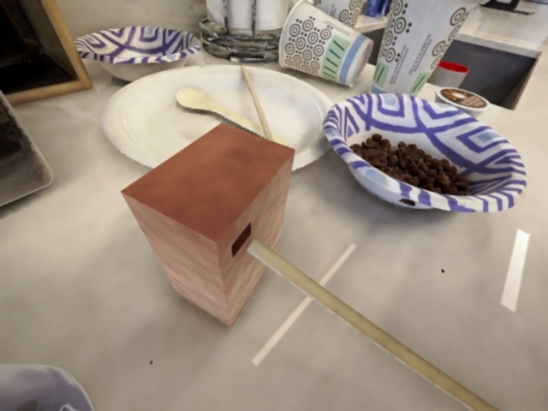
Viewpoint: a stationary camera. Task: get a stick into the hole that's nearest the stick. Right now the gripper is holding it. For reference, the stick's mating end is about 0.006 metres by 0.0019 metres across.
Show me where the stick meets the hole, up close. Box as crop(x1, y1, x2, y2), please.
crop(200, 170, 320, 290)
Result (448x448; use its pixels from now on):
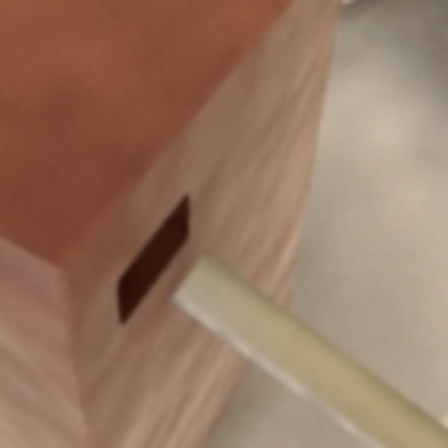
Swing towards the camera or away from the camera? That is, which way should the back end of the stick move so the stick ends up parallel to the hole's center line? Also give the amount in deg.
towards, 19 deg
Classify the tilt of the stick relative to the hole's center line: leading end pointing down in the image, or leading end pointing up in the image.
up
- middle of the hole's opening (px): (155, 258)
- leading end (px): (187, 274)
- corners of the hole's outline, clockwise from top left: (189, 189), (188, 237), (120, 328), (116, 282)
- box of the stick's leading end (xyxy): [169, 247, 204, 301]
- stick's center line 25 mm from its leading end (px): (415, 425)
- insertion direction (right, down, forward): [-0.88, -0.39, 0.26]
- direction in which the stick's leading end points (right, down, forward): [-0.83, -0.56, -0.04]
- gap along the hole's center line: 3 mm
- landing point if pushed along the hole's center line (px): (157, 259)
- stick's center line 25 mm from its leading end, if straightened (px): (445, 405)
